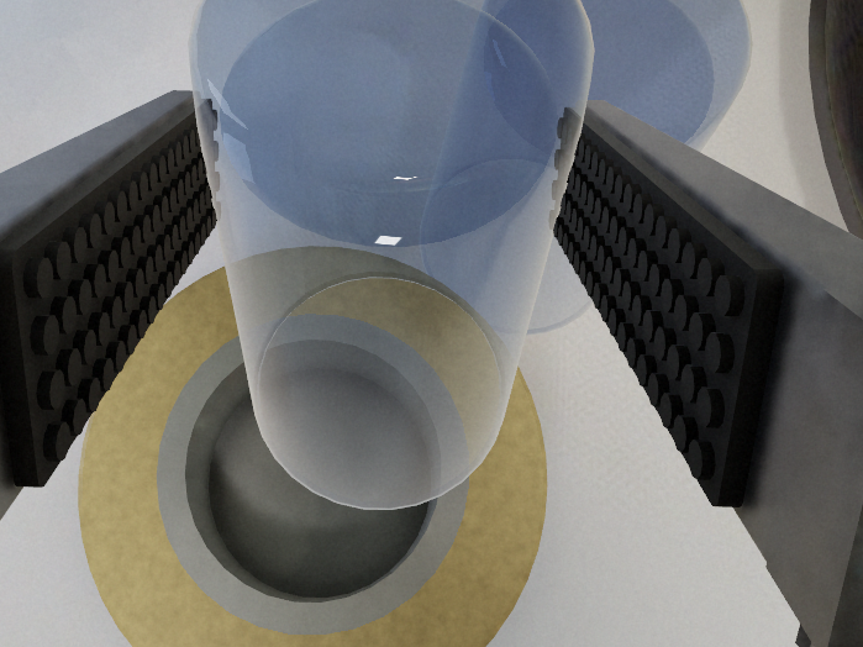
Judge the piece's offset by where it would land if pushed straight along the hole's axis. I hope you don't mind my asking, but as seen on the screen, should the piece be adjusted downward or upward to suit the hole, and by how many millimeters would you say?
Downward, 18.5 mm

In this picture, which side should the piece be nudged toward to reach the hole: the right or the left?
It should be nudged toward the left.

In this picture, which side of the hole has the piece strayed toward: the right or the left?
It has strayed toward the right.

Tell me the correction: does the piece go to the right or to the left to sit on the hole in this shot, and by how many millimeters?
To the left, 16.5 millimeters

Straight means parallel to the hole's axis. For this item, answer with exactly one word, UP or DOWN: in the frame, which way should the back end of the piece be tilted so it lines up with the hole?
DOWN

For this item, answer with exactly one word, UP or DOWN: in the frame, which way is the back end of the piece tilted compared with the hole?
UP

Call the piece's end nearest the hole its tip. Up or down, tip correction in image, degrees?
Up 11°
